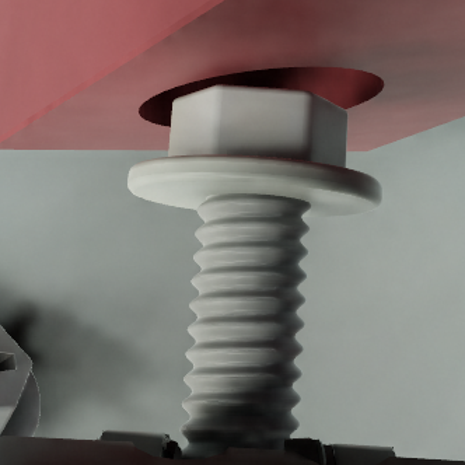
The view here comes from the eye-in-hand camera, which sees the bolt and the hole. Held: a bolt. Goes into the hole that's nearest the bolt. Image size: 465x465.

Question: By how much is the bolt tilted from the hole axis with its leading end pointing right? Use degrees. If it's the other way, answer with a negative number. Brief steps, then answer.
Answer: Leading end at (261, 100)
30 mm back along its center line: (246, 325)
If it were straight, that would be at (286, 324)
The difference has a component of 40.0 px left
At about 7.69 px/mm, that's 40.0 / 7.69 = 5.2 mm
Its rear end leans asin(5.2 / 30) = 10° that way, so its leading end points right
Answer: +10
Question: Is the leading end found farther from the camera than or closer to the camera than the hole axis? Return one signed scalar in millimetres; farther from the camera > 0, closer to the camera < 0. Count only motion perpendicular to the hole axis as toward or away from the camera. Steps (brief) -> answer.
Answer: Leading end at (261, 100), hole at (262, 100)
Gap along the axis ≈ 2.1 mm
Pushed straight in, it lands at (259, 86)
Its miss has a component of 14.9 px closer to the camera
Scale that way ≈ 1.64 px/mm
Offset = 14.9 / 1.64 = 9.1 mm
Answer: -9.1
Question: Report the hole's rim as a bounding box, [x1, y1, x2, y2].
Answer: [138, 66, 383, 129]
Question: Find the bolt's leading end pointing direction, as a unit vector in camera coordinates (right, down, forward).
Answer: [0.06, -0.96, 0.27]
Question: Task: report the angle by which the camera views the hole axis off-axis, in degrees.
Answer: 77
